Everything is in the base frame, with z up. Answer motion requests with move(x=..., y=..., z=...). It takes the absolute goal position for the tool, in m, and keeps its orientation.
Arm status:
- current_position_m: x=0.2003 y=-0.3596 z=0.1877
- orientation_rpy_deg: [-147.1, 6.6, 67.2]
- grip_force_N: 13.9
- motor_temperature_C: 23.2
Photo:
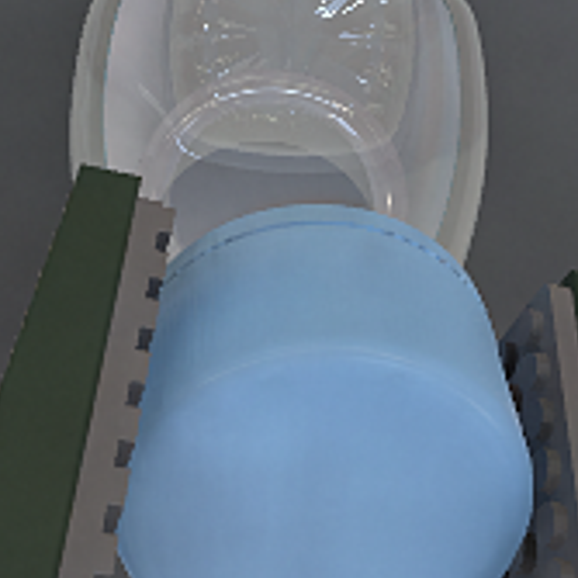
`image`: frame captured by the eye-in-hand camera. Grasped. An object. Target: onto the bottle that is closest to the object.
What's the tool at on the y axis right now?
-0.3596

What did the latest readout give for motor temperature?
23.2 C
